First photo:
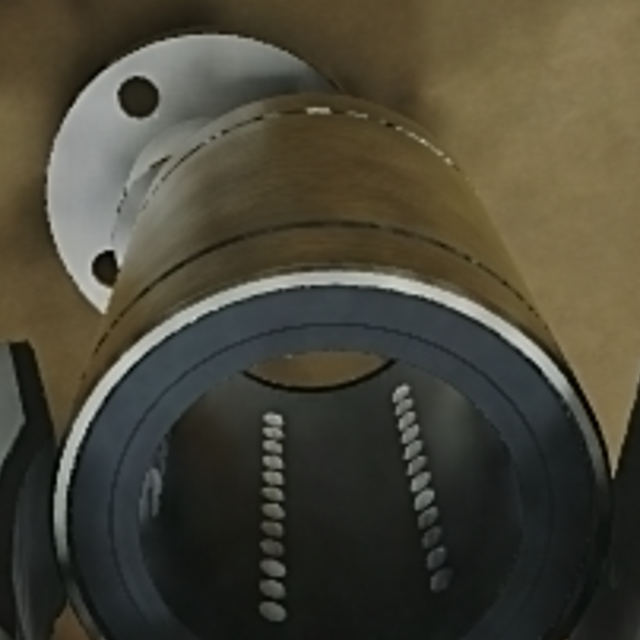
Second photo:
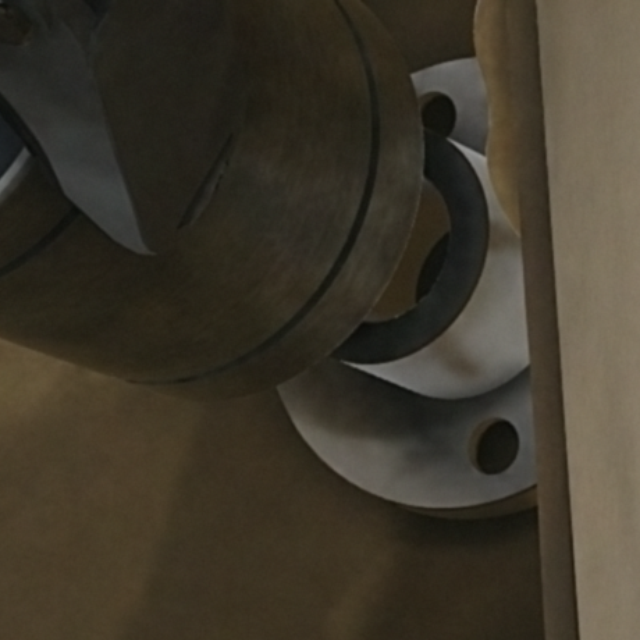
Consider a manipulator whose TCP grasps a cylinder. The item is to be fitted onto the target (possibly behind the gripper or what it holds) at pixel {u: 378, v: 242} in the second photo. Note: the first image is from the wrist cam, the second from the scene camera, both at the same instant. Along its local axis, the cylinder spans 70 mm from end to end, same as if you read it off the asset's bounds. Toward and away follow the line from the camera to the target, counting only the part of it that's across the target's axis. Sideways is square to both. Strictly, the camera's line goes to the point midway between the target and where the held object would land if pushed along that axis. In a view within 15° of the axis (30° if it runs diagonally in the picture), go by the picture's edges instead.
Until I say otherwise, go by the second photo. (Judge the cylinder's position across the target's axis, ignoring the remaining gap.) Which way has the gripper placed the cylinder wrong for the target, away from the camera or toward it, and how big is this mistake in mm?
Away from the camera, 15 mm.
